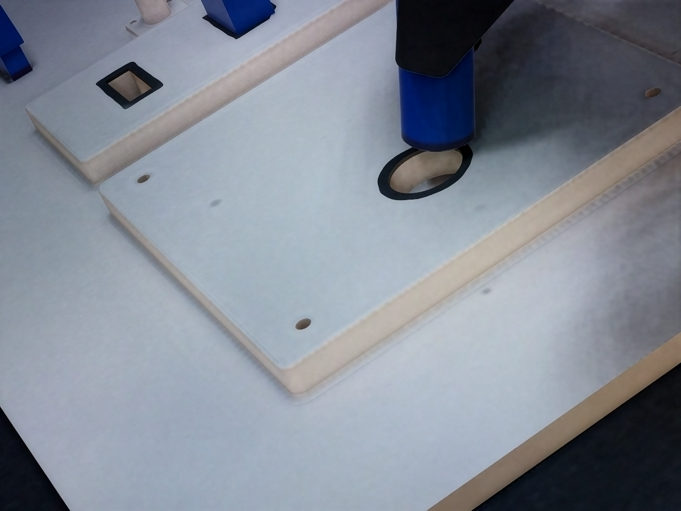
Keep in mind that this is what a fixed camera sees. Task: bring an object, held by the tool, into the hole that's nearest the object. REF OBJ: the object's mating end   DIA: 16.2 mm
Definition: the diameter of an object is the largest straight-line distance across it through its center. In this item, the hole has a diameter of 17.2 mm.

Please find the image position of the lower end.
(438, 135)
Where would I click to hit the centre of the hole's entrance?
(425, 168)
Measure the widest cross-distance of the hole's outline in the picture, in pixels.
79 px
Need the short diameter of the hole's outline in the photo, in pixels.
40 px
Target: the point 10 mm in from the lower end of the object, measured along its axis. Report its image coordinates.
(436, 94)
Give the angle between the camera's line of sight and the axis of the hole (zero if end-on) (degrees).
59°
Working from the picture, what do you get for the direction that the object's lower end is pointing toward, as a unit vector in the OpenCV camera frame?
[0.06, 0.85, 0.53]
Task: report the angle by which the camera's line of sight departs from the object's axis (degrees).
62°
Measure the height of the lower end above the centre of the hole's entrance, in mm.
4.5 mm
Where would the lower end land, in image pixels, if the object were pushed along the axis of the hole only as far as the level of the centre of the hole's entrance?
(444, 151)
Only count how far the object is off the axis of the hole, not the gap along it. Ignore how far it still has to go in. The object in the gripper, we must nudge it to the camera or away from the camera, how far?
To the camera, 3.6 mm.
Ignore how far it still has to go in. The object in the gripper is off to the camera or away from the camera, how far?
Away from the camera, 3.6 mm.
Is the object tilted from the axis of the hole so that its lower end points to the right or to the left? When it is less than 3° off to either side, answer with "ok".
left
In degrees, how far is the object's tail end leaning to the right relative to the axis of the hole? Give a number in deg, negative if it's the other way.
18
